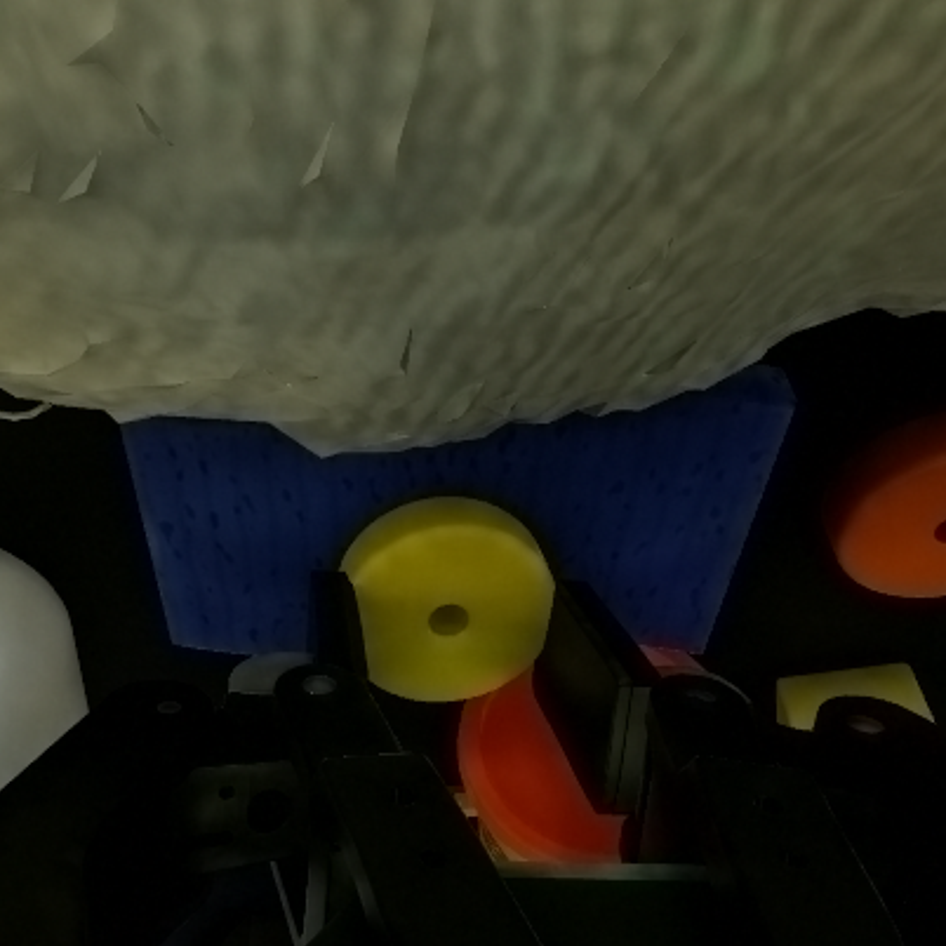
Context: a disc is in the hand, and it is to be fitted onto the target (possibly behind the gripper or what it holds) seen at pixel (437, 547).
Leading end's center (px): (438, 584)
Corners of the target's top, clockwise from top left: (98, 415), (805, 383), (719, 658), (177, 662)
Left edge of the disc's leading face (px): (334, 595)
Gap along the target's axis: 7 mm
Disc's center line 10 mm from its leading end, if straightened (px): (440, 629)
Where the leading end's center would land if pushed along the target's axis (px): (437, 553)
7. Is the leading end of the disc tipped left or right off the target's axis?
Left
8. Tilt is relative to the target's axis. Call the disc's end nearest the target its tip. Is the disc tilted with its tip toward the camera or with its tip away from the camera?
It's tilted 13.8° with its tip away from the camera.
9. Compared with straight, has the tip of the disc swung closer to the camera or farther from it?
farther
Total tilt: 15.7 deg
